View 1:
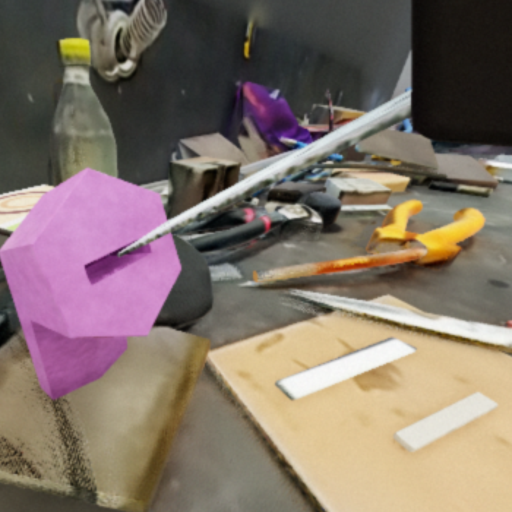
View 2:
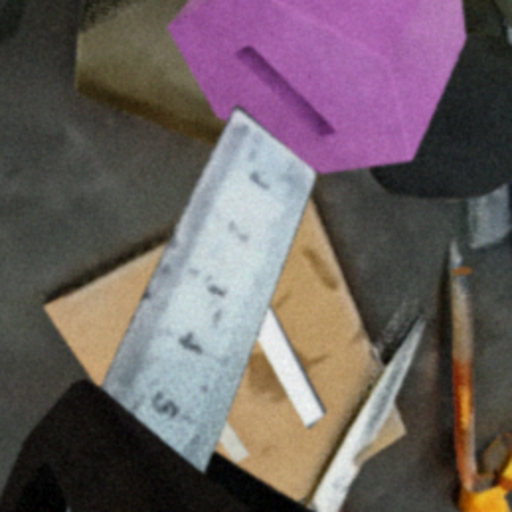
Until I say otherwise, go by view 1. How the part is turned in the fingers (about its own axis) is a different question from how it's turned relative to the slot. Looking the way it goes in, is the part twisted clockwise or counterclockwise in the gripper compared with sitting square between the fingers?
It's twisted counterclockwise in the gripper.

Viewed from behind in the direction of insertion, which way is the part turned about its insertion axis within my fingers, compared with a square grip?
Anticlockwise

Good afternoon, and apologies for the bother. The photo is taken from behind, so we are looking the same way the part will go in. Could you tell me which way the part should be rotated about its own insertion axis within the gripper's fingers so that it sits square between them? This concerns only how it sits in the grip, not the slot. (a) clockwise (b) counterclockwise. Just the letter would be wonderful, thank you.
a

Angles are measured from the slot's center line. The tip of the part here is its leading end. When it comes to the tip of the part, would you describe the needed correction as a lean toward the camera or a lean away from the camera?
Toward

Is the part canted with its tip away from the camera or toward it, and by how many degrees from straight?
Tip away from the camera, 3.1°

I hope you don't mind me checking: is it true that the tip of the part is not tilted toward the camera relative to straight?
Yes

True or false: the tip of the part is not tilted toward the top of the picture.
True

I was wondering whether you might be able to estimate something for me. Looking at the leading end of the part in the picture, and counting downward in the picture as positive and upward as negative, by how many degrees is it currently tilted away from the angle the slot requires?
+12.2°

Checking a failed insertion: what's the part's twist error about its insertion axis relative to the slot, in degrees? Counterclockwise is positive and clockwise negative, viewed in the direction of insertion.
5.6°

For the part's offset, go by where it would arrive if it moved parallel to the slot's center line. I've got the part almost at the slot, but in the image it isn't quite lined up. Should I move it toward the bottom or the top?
bottom
